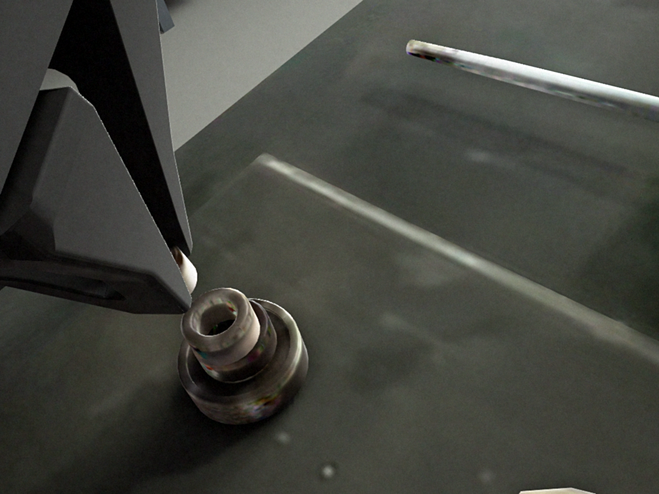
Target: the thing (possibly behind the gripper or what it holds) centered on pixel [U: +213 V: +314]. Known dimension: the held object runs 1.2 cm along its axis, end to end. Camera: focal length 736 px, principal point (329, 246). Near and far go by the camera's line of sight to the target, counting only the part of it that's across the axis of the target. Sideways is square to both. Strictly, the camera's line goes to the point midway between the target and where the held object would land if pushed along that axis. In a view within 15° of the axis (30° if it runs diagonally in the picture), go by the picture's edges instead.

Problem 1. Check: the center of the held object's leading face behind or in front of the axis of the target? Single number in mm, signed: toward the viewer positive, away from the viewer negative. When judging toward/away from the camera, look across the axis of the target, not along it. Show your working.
Leading end at (174, 283), target at (213, 314)
Gap along the axis ≈ 5.5 mm
Pushed straight on, it lands at (183, 297)
Its miss has a component of 30.0 px away from the viewer
Scale that way ≈ 3.31 px/mm
Offset = 30.0 / 3.31 = 9.1 mm
Answer: -9.1
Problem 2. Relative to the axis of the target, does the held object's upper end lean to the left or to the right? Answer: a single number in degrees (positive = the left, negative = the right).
+8
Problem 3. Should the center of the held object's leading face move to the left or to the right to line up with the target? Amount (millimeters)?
right, 3.9 mm
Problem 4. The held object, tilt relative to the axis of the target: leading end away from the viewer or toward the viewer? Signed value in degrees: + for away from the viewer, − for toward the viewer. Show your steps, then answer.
Leading end at (174, 283)
10 mm back along its center line: (154, 264)
If it were straight, that would be at (156, 254)
The difference has a component of 6.3 px toward the viewer
At about 3.25 px/mm, that's 6.3 / 3.25 = 1.9 mm
Its upper end leans asin(1.9 / 10) = 11° that way, so its leading end points away from the viewer
Answer: +11
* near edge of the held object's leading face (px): (185, 301)
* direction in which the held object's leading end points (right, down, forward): [0.22, 0.45, 0.87]
